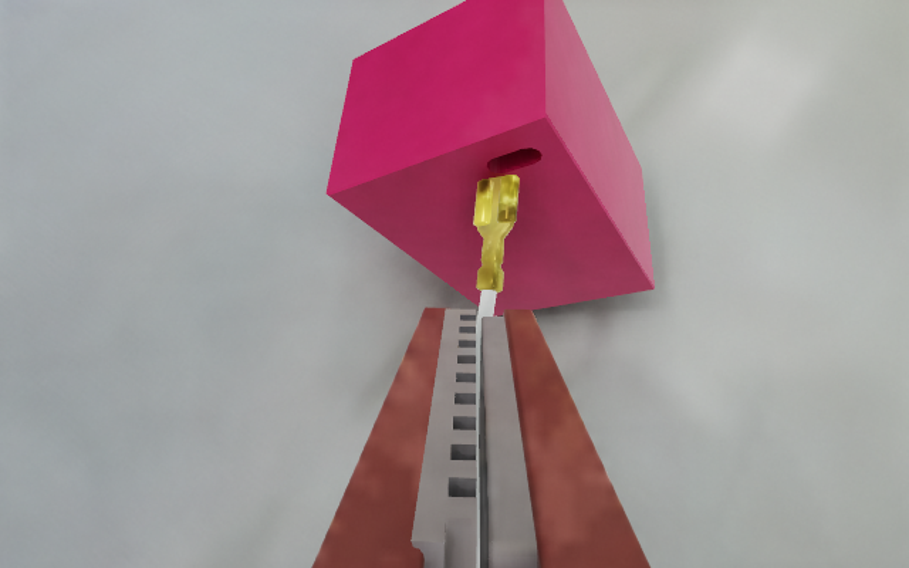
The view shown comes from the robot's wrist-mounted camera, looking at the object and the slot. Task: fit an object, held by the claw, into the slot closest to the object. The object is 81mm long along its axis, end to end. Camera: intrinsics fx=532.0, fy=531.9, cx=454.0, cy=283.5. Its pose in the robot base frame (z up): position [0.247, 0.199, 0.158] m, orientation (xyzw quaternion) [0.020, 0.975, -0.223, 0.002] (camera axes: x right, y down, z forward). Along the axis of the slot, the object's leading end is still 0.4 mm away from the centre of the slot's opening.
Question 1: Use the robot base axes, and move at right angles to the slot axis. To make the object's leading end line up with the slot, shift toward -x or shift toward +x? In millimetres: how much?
2.1 mm -x
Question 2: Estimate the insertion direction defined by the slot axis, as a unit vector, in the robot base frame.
[-0.10, -0.99, 0.00]
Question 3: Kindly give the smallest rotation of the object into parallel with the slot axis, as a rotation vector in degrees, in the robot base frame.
[12, -1, 0]
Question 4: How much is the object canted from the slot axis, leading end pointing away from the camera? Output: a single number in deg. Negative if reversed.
-12
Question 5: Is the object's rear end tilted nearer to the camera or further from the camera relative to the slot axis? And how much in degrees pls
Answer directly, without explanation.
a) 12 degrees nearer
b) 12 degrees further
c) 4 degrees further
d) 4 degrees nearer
b
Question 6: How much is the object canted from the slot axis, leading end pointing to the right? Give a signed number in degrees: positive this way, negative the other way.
1
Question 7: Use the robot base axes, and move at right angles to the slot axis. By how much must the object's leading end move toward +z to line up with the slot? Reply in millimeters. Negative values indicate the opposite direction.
3.4
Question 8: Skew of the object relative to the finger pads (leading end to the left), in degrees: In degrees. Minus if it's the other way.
-2
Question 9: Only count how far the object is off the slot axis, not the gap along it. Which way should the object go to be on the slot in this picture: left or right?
right
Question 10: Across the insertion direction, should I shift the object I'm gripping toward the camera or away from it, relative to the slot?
I should shift it toward the camera.
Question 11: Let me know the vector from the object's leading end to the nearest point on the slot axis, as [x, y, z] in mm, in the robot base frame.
[-2.1, 0.2, 3.4]
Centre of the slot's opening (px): [513, 161]
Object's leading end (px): [498, 176]
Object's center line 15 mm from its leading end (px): [494, 268]
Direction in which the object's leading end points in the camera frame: [0.06, -0.97, 0.24]
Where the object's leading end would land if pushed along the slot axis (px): [498, 174]
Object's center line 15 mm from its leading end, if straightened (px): [495, 261]
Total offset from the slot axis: 4.0 mm
